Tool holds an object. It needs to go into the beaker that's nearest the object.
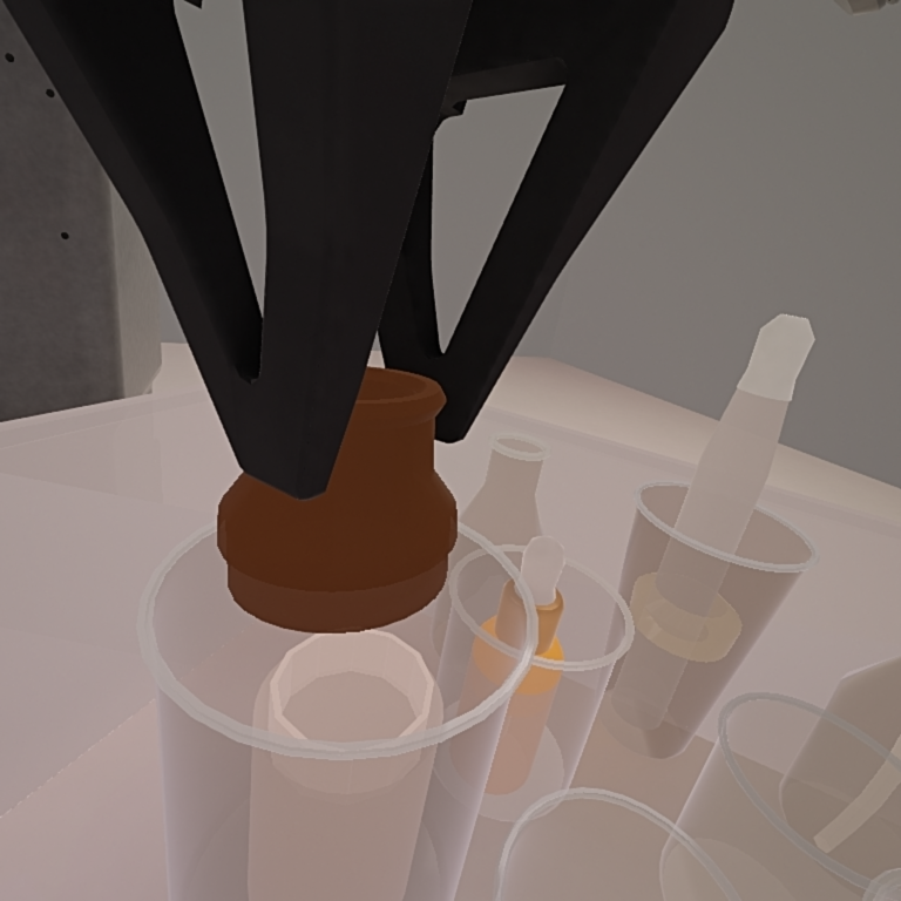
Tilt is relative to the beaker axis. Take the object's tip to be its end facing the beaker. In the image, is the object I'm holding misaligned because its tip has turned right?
Yes
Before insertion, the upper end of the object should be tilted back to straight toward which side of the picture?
Right
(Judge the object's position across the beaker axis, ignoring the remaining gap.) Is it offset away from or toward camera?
Toward
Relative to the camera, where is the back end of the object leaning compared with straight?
Away from the camera
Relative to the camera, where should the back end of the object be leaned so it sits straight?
Toward the camera
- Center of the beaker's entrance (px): (355, 580)
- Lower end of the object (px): (342, 564)
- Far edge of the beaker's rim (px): (362, 497)
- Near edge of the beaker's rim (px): (340, 740)
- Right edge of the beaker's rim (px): (524, 591)
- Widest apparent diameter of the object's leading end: 220 px
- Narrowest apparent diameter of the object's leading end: 115 px
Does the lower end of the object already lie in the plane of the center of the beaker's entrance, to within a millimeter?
No
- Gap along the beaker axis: 5.6 mm
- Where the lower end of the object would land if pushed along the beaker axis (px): (339, 589)
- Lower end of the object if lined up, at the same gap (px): (358, 556)
